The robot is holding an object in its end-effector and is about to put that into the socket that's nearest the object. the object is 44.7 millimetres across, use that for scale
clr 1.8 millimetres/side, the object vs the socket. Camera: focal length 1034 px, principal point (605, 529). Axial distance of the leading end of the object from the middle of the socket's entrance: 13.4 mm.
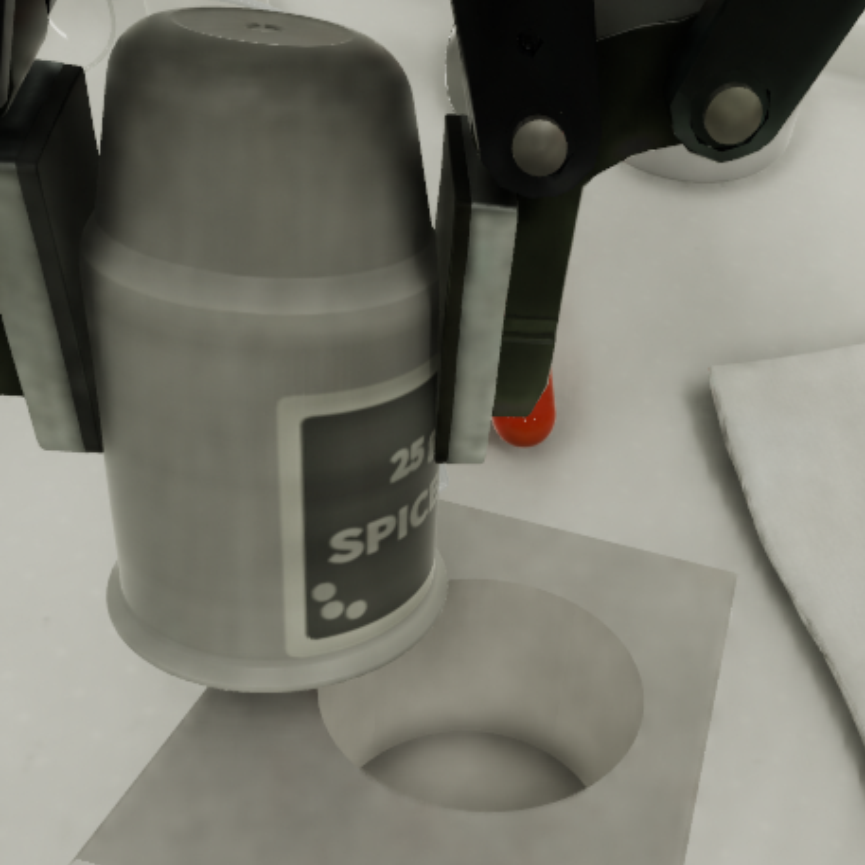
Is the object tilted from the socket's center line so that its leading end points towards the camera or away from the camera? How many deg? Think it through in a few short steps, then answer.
If it were straight, the object would be seen about 50° from end-on
It's seen about 52° from end-on
Its tail end leans 52 - 50 = 2° away from the camera, so its leading end points towards the camera
Final answer: 2° towards
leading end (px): (284, 590)
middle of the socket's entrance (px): (485, 681)
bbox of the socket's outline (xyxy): [318, 579, 643, 812]
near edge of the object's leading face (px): (266, 701)
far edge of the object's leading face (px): (299, 503)
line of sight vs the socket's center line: 45°
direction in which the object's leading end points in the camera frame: [-0.14, 0.82, 0.56]
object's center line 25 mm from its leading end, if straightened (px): (278, 437)
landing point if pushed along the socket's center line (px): (287, 660)
